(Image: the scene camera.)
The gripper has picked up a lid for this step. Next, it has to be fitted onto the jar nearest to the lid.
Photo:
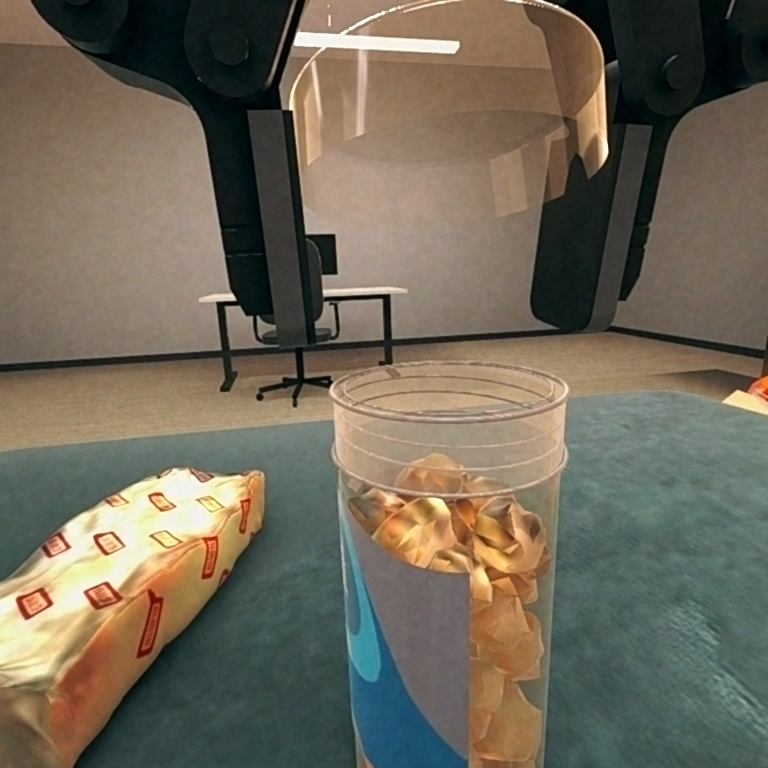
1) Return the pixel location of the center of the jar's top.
[445, 382]
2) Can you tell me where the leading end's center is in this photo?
[445, 187]
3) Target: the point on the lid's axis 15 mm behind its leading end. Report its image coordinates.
[439, 104]
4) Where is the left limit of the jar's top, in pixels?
[330, 383]
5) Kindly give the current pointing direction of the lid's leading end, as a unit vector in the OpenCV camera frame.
[0.07, 1.00, 0.06]
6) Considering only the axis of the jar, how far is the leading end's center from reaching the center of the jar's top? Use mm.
40.7 mm
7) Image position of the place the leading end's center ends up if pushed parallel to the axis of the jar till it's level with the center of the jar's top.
[445, 398]
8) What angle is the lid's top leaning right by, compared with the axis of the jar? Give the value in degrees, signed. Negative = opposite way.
-3.4
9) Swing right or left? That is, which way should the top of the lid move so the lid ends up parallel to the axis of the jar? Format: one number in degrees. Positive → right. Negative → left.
3.4
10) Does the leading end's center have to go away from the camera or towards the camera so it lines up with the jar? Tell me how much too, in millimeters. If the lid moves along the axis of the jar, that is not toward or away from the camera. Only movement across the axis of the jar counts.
Away, 13.7 mm
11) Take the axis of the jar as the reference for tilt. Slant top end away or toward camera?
toward
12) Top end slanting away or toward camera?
away
